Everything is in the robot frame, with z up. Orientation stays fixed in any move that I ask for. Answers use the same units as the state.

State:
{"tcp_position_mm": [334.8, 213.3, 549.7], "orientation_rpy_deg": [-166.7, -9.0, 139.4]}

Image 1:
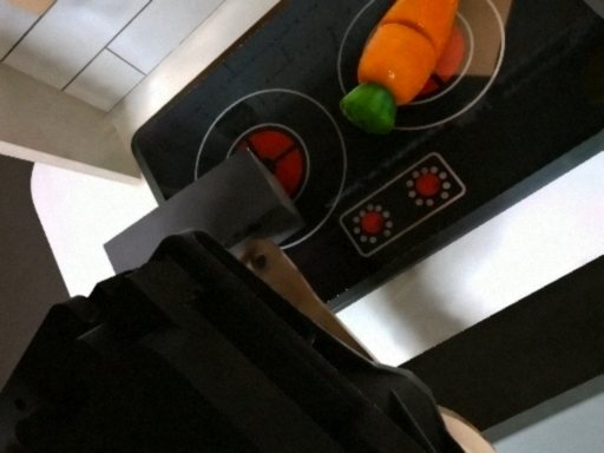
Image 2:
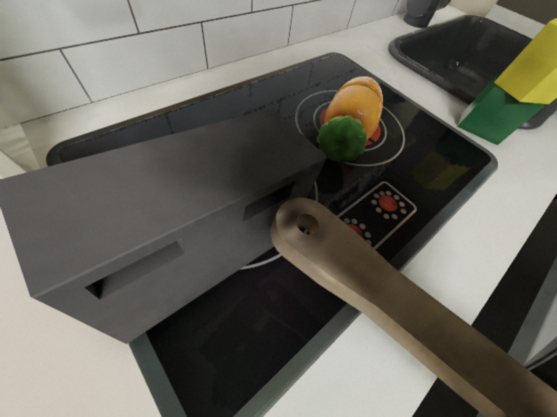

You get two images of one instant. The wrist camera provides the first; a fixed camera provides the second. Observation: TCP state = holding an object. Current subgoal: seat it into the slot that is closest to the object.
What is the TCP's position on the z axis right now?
549.7 mm

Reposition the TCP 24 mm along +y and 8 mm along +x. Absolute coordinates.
[342.8, 237.3, 549.7]
